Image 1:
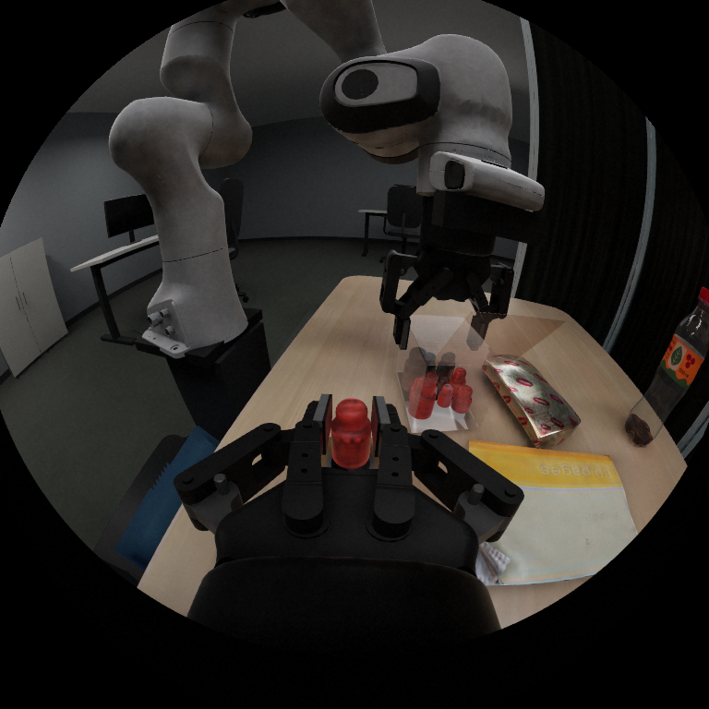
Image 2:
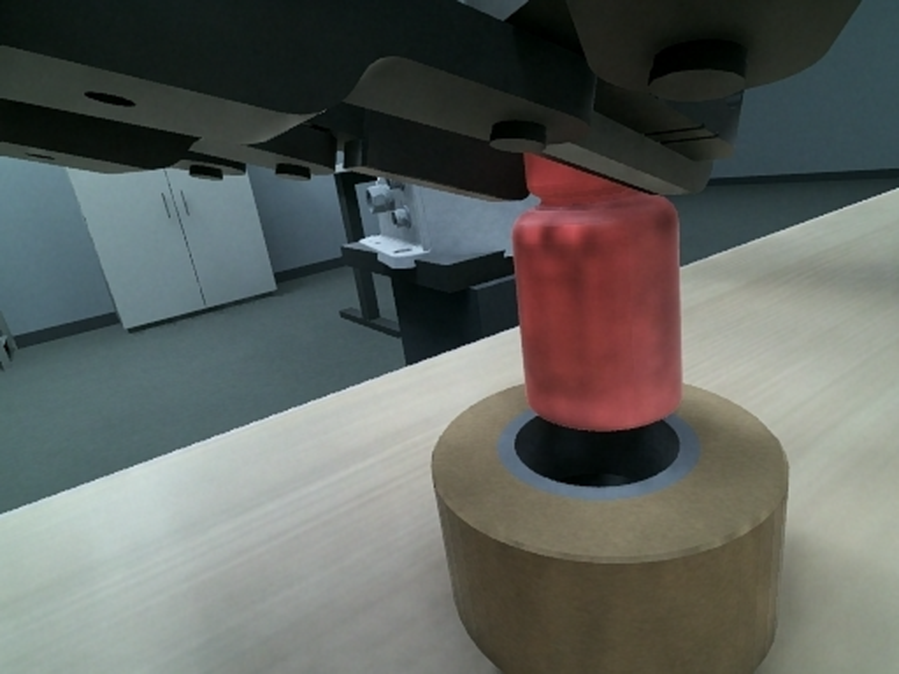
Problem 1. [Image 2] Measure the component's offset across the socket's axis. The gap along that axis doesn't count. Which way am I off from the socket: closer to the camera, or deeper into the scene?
Deeper into the scene.

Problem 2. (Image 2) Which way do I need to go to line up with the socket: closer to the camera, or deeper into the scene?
Closer to the camera.

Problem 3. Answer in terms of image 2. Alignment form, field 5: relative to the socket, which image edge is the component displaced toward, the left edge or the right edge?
Right edge

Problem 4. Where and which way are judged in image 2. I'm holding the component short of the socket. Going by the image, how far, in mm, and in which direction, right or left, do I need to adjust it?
2 mm, left
